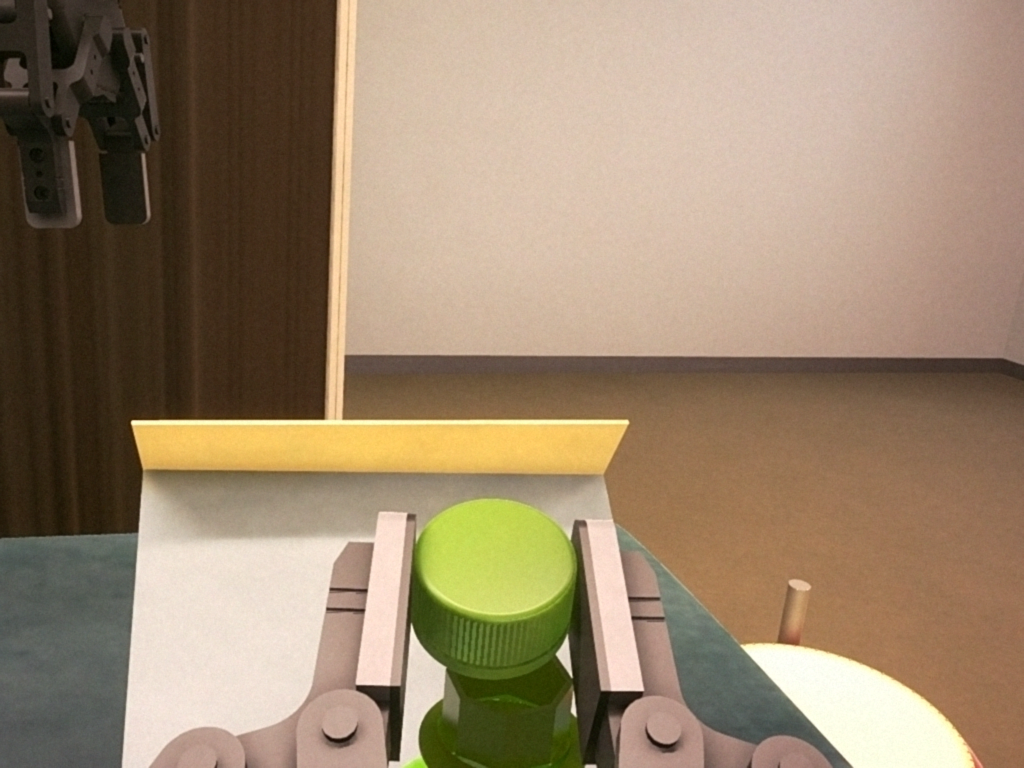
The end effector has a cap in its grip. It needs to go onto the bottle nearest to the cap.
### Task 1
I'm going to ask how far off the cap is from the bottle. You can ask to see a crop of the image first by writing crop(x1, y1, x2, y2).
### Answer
crop(300, 438, 630, 768)
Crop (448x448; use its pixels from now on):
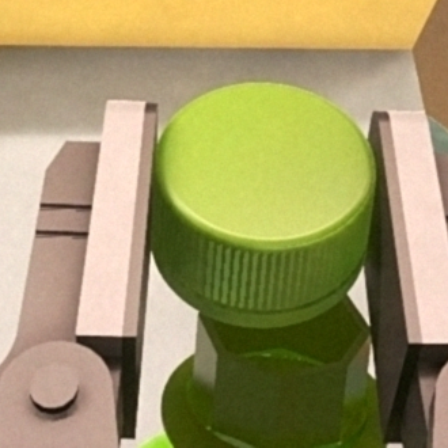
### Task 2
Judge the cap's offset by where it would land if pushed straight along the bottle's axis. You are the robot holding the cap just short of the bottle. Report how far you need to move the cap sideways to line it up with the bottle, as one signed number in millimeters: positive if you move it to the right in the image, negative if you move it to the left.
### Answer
+4.9 mm
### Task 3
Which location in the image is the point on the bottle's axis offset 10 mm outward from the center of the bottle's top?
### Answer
(291, 260)
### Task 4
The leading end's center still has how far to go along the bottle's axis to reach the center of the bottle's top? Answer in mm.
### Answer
13.3 mm
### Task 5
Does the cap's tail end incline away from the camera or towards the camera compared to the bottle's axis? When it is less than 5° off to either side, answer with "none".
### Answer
Towards
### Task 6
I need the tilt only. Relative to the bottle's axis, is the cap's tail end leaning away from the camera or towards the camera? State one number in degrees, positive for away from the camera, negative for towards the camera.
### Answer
-20.6
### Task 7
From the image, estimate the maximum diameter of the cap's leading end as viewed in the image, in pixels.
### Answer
217 px
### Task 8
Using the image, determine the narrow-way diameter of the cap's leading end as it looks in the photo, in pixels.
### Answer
174 px
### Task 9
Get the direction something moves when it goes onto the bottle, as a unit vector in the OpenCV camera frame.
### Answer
[-0.09, 0.96, 0.27]
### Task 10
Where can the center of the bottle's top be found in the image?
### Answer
(285, 322)
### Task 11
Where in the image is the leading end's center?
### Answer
(258, 234)
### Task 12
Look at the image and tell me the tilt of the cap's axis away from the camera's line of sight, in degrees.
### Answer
38.9°
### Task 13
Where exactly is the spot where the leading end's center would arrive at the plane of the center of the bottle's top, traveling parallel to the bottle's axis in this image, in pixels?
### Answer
(251, 317)
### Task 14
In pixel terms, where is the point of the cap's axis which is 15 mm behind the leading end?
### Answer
(265, 161)
